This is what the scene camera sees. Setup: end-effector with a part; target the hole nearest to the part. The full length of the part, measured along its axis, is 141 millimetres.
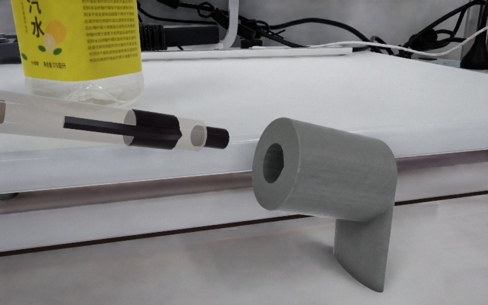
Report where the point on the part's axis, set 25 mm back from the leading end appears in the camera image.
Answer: [156, 130]

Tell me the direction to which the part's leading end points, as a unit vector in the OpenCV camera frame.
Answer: [0.81, 0.08, 0.59]

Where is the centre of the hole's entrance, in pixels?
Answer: [273, 163]

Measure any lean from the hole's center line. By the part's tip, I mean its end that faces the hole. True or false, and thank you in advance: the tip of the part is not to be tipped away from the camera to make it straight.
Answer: True

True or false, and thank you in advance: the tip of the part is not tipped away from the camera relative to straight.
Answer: False

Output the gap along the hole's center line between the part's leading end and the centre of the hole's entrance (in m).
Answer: 0.0197

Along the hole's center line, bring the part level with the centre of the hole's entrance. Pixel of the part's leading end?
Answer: [273, 148]

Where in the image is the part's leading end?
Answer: [223, 139]

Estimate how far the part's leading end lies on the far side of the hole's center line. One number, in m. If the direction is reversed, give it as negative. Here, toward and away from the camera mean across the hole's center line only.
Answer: 0.0020

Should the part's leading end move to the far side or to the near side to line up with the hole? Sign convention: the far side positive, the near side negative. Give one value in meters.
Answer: -0.0020

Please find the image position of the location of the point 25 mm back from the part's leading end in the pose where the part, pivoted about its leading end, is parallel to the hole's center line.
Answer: [152, 125]
